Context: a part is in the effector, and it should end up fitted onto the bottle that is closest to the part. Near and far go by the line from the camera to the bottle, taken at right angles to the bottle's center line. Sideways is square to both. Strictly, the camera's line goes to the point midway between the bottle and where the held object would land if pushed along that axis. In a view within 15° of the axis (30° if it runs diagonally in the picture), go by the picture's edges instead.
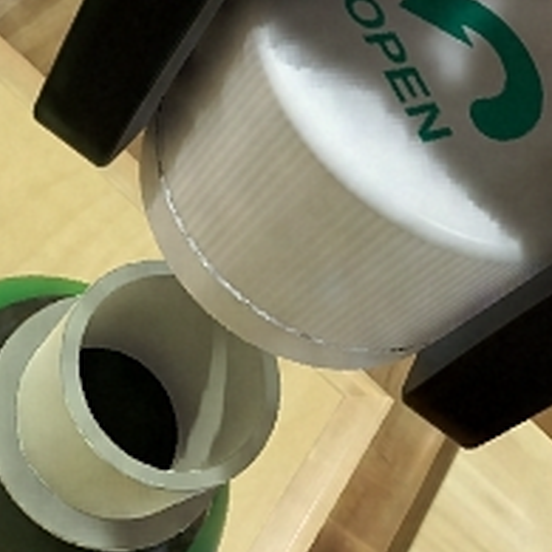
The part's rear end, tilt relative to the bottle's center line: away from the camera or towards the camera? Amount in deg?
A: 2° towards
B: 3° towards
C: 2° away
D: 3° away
B
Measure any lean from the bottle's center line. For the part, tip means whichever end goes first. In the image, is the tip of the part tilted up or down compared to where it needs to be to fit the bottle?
down
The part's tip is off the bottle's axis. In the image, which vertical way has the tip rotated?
Down
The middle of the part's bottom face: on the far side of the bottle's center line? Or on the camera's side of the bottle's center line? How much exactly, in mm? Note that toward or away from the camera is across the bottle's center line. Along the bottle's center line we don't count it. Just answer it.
Far side, 5.7 mm
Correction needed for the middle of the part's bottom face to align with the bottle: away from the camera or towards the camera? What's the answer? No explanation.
Towards
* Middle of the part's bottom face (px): [318, 194]
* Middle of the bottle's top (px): [176, 370]
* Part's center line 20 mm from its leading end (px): [455, 59]
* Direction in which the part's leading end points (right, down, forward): [-0.52, 0.23, 0.82]
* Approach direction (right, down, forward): [-0.60, 0.21, 0.78]
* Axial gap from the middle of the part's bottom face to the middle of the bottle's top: 26.9 mm
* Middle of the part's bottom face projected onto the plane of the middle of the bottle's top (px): [184, 306]
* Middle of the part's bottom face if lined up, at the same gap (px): [311, 273]
